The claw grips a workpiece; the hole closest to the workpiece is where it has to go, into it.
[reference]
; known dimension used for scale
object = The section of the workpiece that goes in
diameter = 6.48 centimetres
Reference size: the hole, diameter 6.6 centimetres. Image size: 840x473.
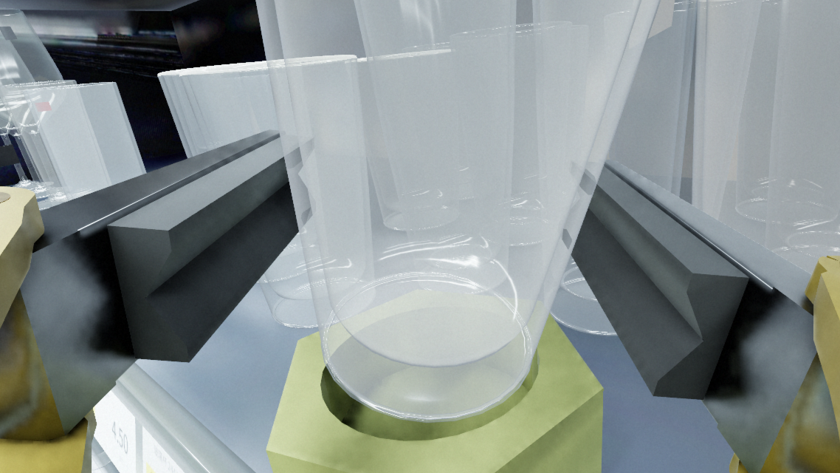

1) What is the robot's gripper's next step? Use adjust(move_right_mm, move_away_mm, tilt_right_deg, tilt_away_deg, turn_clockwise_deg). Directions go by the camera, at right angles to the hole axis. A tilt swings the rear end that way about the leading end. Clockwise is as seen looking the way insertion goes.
adjust(-0.5, 0.4, -9, 12, 0)
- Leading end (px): (428, 337)
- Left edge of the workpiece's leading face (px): (322, 341)
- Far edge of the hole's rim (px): (423, 308)
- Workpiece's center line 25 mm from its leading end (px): (434, 269)
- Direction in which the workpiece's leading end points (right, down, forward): [-0.08, 0.84, 0.54]
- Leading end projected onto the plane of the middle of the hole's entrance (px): (431, 359)
